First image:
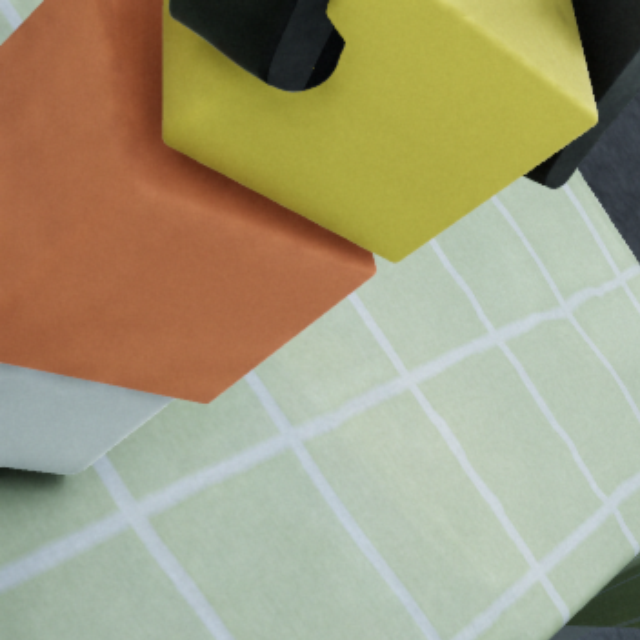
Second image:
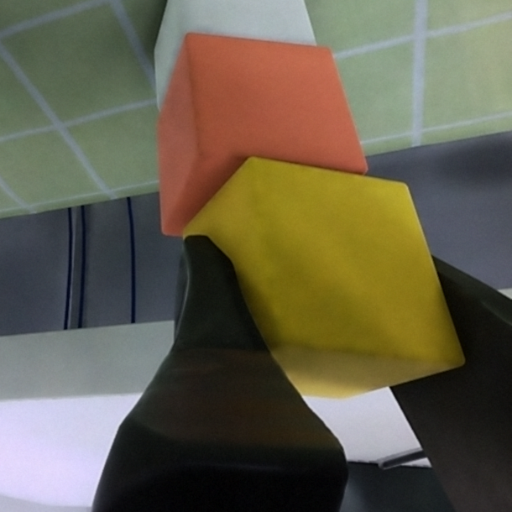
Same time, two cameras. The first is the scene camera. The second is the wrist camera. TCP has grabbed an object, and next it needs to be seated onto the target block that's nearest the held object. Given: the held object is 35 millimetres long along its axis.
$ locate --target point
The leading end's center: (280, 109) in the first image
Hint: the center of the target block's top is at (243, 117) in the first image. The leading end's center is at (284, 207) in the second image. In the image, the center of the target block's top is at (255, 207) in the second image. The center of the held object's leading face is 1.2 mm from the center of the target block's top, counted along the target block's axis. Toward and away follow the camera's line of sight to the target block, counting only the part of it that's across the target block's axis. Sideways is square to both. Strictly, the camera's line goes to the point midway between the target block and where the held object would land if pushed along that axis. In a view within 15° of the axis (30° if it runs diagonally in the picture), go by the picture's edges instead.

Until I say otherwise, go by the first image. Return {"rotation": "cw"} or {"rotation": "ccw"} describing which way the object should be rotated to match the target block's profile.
{"rotation": "ccw"}

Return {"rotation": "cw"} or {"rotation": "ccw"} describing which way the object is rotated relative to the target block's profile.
{"rotation": "cw"}

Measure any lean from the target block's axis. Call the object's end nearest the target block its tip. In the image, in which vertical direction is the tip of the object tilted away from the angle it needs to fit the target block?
Up

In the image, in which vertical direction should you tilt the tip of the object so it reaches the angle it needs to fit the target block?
Down

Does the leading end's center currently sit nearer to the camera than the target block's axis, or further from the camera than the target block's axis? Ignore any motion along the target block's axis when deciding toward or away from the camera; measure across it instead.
further

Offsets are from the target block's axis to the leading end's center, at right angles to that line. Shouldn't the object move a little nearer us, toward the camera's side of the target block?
Yes

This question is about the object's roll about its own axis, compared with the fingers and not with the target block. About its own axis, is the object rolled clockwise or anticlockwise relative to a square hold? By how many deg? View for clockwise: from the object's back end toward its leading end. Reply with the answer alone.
13° clockwise
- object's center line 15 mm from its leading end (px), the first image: (363, 42)
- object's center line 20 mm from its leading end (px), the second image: (302, 297)
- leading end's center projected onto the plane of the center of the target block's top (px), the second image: (283, 202)
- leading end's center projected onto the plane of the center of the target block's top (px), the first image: (274, 114)

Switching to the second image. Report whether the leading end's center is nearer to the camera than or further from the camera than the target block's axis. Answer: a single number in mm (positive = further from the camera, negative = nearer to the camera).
-0.4
